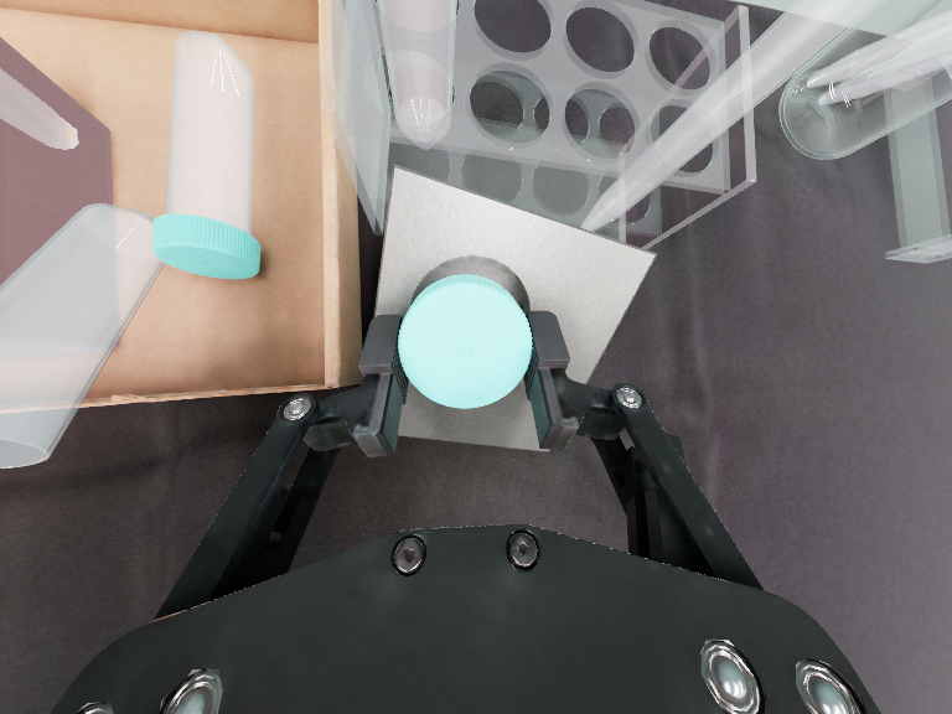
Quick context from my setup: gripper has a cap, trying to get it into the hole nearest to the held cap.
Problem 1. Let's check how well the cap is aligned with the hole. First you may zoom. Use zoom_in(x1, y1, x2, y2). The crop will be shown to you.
zoom_in(390, 230, 620, 460)
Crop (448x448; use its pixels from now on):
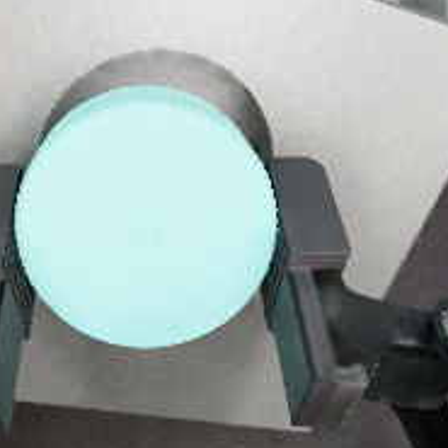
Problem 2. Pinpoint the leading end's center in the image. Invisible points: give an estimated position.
(146, 207)
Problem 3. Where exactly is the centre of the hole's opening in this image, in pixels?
(157, 173)
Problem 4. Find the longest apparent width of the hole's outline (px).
239 px
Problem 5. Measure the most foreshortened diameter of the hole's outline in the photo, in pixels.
223 px
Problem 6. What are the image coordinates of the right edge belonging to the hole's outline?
(272, 141)
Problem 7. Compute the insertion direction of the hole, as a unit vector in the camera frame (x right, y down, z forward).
[-0.13, -0.48, 0.87]
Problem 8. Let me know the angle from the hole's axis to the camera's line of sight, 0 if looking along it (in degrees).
22.4°
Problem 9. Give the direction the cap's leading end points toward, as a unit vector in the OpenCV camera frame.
[-0.05, -0.35, 0.93]
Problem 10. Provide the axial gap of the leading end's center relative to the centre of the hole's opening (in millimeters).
12.3 mm
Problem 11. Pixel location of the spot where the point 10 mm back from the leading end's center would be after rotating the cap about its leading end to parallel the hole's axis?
(153, 239)
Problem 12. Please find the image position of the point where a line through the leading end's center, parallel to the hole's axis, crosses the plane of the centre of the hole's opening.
(139, 177)
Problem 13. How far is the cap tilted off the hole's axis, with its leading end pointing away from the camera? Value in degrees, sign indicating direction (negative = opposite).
+9.2
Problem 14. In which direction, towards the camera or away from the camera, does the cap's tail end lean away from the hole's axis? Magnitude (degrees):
towards, 9.2°
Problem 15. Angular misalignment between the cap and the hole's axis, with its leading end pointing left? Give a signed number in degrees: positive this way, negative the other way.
-2.6
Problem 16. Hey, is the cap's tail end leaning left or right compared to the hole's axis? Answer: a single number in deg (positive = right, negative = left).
-2.6
